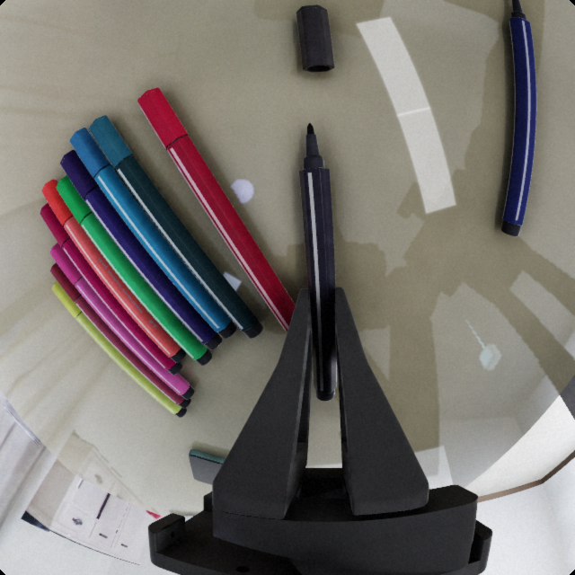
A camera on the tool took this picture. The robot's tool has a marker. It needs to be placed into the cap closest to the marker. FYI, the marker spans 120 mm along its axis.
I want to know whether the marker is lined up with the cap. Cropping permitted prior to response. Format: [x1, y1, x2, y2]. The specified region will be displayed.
[200, 30, 380, 210]
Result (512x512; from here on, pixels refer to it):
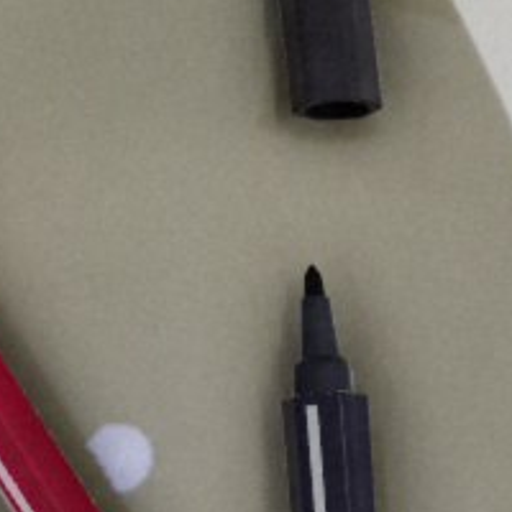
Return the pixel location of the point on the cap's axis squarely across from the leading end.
(351, 262)
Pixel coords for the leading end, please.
(311, 264)
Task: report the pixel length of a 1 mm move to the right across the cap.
8.0
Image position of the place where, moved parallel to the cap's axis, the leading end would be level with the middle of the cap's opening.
(296, 112)
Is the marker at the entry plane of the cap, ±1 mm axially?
no
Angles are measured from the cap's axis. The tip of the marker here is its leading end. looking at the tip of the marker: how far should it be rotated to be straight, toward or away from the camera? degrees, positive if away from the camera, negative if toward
-7.6°
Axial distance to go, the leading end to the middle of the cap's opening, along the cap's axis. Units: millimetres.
21.3 mm
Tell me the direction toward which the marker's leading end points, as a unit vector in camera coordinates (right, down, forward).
[-0.09, -0.93, -0.34]
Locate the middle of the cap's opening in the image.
(337, 110)
